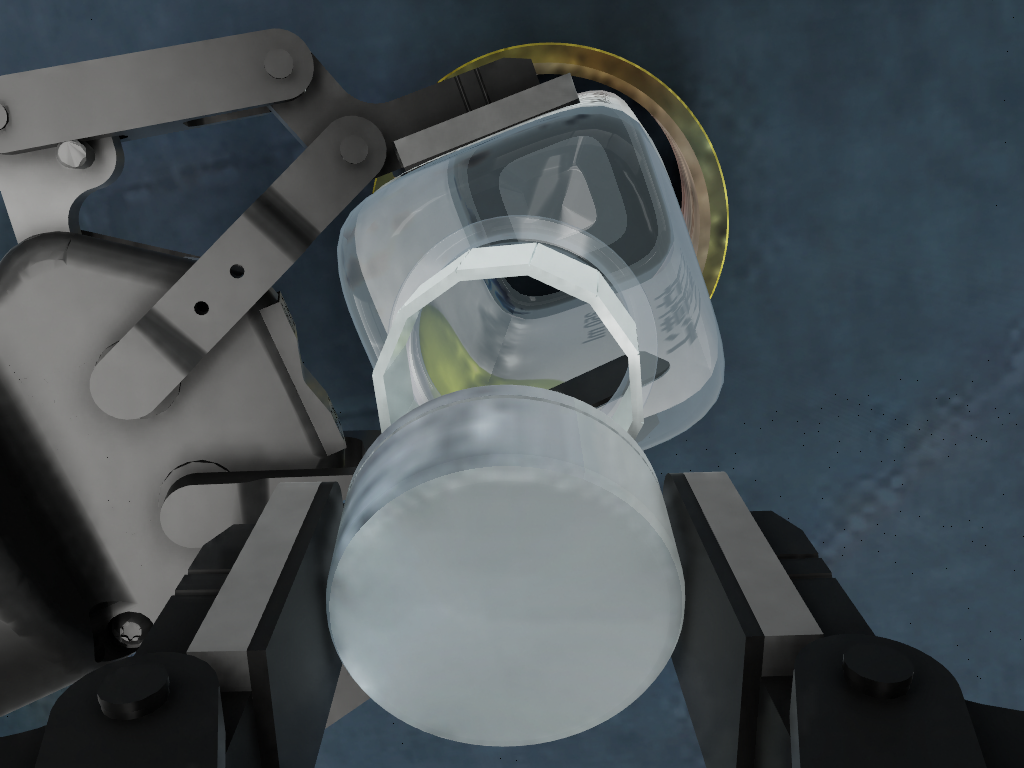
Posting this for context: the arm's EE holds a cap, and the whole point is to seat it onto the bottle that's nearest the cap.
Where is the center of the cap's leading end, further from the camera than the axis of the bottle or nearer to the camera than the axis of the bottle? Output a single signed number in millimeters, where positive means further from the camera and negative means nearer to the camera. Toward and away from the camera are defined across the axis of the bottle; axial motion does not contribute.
15.3
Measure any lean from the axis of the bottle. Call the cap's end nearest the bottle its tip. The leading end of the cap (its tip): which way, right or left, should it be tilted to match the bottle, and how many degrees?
Right, 7°
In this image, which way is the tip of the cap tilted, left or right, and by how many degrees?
Left, 7 degrees
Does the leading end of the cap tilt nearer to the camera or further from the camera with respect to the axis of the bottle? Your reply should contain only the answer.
nearer
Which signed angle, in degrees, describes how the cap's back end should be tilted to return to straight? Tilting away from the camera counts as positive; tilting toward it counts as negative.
-5°
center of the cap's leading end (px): (504, 526)
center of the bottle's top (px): (506, 398)
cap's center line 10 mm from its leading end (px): (505, 574)
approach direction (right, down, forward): [0.09, -0.32, 0.94]
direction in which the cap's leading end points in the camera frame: [-0.01, -0.43, 0.90]
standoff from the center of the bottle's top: 4.5 mm
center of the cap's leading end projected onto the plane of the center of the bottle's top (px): (507, 510)
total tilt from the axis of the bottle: 9 degrees
